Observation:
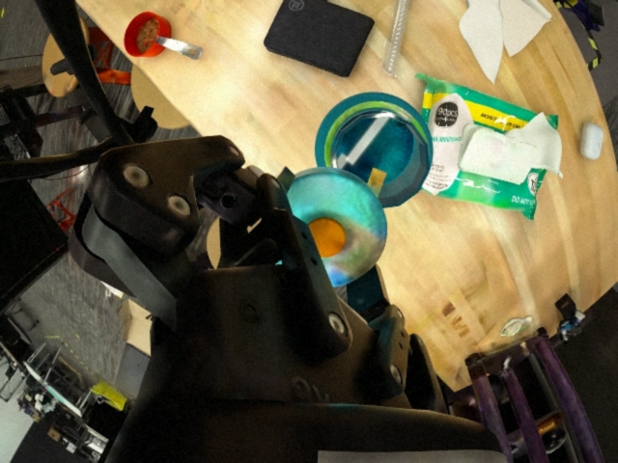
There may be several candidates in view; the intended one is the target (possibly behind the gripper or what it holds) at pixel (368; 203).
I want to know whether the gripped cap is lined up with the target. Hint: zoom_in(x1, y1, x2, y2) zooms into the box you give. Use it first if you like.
zoom_in(220, 140, 430, 350)
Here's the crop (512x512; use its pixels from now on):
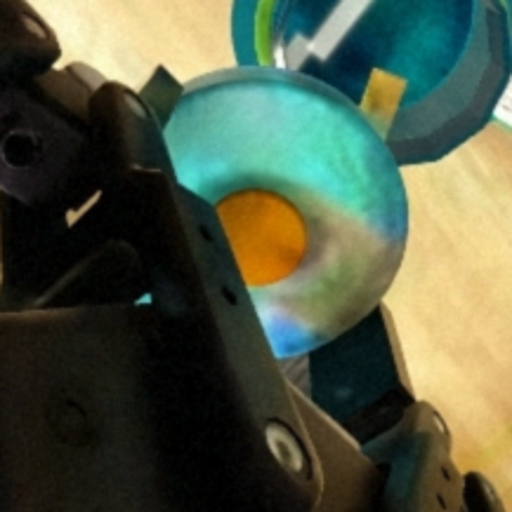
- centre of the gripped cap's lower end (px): (254, 206)
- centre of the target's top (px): (362, 155)
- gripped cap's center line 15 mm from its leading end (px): (255, 232)
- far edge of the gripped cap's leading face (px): (260, 328)
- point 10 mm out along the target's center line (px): (366, 170)
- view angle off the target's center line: 22°
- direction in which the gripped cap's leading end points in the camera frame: [0.04, -0.40, 0.91]
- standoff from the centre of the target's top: 17 mm
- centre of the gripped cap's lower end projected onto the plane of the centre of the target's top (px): (259, 178)
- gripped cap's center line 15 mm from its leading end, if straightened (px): (249, 236)
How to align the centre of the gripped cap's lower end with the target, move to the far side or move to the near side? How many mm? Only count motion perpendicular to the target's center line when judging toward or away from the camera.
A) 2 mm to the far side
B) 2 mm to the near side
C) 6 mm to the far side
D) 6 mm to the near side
D
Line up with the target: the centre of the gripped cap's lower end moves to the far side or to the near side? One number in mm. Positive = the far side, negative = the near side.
-6
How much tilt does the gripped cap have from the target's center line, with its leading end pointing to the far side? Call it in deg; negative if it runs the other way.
3
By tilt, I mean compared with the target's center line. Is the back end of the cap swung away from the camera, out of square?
No
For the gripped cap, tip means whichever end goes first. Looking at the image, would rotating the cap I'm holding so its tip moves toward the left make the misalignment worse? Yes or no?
Yes
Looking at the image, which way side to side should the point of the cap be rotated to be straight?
Right
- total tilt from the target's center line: 6°
